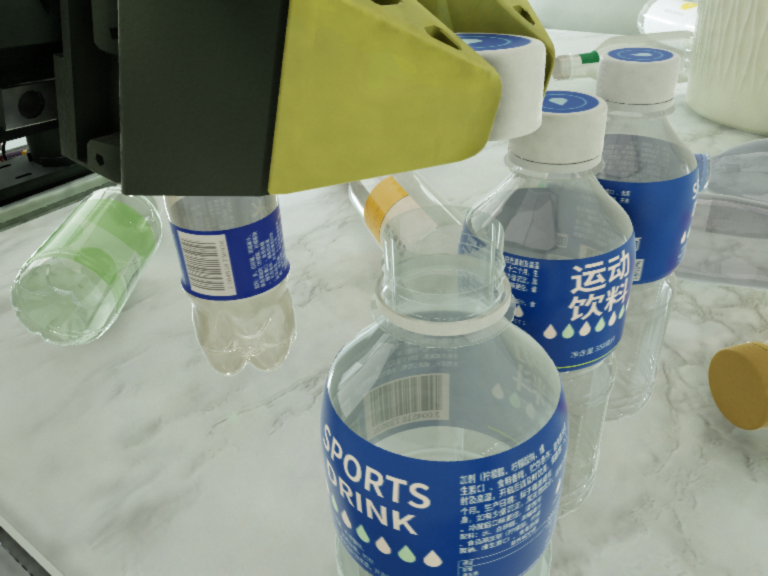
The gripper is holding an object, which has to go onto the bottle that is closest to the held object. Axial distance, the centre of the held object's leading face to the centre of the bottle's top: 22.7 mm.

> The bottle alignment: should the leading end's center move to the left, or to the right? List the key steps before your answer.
Leading end at (462, 121), bottle at (442, 230)
Gap along the axis ≈ 22.7 mm
Pushed straight on, it lands at (460, 223)
Its miss has a component of 17.9 px to the right
Scale that way ≈ 4.62 px/mm
Offset = 17.9 / 4.62 = 3.9 mm
Final answer: Left
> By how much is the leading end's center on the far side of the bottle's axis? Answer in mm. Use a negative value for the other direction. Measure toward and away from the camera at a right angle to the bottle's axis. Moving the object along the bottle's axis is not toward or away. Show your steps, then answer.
Leading end at (462, 121), bottle at (442, 230)
Gap along the axis ≈ 22.7 mm
Pushed straight on, it lands at (460, 223)
Its miss has a component of 7.0 px further from the camera
Scale that way ≈ 2.07 px/mm
Offset = 7.0 / 2.07 = 3.4 mm
Final answer: 3.4
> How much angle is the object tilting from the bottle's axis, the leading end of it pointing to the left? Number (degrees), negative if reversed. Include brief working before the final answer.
Leading end at (462, 121)
10 mm back along its center line: (464, 70)
If it were straight, that would be at (463, 71)
The difference has a component of 0.9 px to the right
At about 5.21 px/mm, that's 0.9 / 5.21 = 0.2 mm
Its upper end leans asin(0.2 / 10) = 1° that way, so its leading end points to the left
Final answer: 1
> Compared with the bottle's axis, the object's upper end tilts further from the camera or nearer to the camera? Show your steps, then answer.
If it were straight, the object would be seen about 72° from end-on
It's seen about 76° from end-on
Its upper end leans 76 - 72 = 4° further from the camera, so its leading end points nearer to the camera
Final answer: Further
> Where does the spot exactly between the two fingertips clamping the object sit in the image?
(524, 107)
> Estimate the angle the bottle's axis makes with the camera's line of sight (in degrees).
63 degrees
